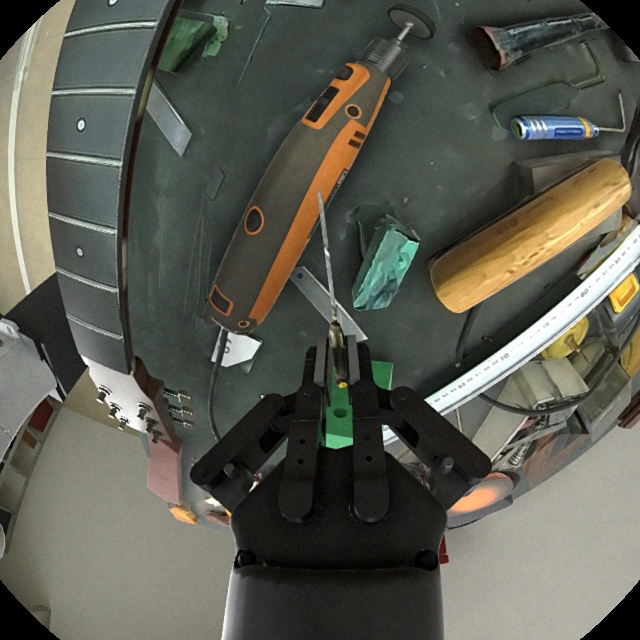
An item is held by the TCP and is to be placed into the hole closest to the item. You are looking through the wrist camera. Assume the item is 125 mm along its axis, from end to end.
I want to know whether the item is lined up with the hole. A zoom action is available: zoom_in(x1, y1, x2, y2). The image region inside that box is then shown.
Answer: zoom_in(300, 340, 400, 440)
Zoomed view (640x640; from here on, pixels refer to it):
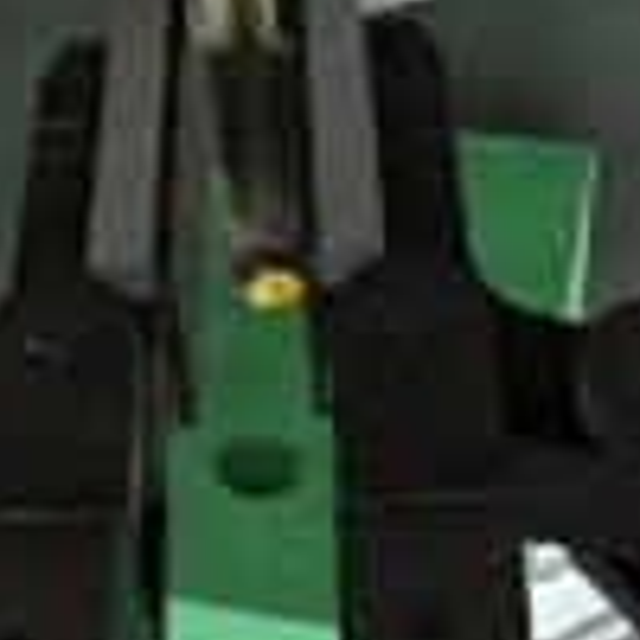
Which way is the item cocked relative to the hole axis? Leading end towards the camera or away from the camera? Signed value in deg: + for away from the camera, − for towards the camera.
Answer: -2
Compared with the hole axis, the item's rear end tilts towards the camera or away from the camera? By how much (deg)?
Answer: 2° away
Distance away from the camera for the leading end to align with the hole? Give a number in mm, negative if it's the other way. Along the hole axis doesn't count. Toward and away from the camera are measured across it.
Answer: 0.1
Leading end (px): [270, 288]
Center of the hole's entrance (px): [257, 466]
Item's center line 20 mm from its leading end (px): [254, 150]
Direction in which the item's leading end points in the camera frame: [0.13, 0.83, 0.55]
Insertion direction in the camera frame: [0.12, 0.81, 0.58]
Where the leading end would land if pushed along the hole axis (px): [287, 464]
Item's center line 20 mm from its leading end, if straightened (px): [256, 155]
